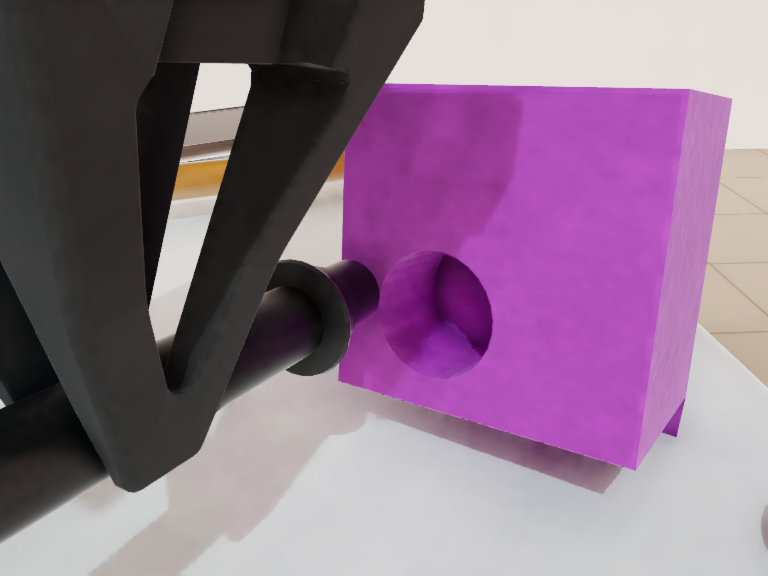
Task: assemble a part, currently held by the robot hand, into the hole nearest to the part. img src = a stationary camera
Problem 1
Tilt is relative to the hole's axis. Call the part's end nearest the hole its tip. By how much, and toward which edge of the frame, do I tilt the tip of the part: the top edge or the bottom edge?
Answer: 6° toward the bottom edge

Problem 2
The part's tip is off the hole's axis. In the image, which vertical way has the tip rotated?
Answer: Up

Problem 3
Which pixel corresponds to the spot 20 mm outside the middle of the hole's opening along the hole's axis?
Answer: [386, 335]

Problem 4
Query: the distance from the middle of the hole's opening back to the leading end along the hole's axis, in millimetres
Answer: 12

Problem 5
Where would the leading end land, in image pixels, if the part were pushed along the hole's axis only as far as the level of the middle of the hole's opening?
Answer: [380, 281]

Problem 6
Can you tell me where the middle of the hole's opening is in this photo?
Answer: [432, 315]

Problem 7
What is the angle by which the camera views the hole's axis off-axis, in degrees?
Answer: 33

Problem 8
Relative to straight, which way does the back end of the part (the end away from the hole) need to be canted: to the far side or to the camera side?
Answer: Far side

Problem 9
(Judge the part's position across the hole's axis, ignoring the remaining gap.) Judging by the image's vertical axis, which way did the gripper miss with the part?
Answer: Up

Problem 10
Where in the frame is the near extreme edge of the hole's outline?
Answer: [488, 296]

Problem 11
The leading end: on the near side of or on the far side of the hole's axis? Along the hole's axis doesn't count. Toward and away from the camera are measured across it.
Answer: Far side

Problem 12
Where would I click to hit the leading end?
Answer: [353, 289]
